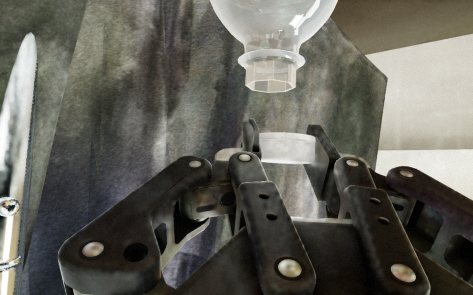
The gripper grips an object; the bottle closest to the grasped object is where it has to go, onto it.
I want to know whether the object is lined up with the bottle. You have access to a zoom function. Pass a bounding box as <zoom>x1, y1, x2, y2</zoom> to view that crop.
<zoom>220, 60, 360, 200</zoom>
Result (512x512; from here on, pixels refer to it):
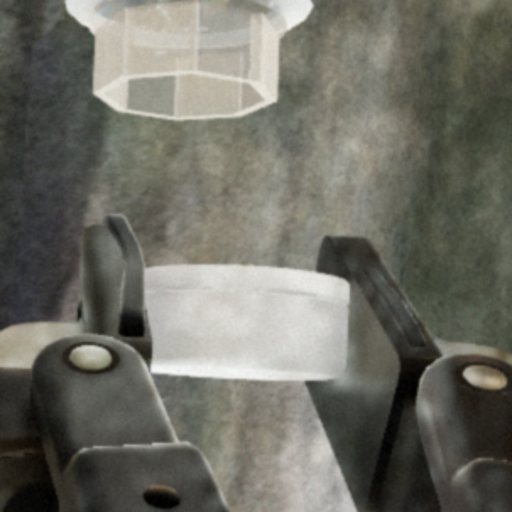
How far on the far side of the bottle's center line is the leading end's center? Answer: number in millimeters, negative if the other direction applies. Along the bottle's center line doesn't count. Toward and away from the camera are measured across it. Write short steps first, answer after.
Leading end at (236, 279), bottle at (185, 97)
Gap along the axis ≈ 22.6 mm
Pushed straight on, it lands at (241, 109)
Its miss has a component of 11.3 px away from the camera
Scale that way ≈ 2.1 px/mm
Offset = 11.3 / 2.1 = 5.4 mm
So: 5.4
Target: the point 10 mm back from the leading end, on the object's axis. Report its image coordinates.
(232, 356)
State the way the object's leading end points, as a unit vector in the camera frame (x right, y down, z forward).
[0.06, -0.99, 0.09]
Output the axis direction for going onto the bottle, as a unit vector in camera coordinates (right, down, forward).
[0.04, -0.99, 0.09]
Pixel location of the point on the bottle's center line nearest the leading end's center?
(179, 272)
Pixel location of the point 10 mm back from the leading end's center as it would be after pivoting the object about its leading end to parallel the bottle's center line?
(233, 356)
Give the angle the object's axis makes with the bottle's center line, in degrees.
1°
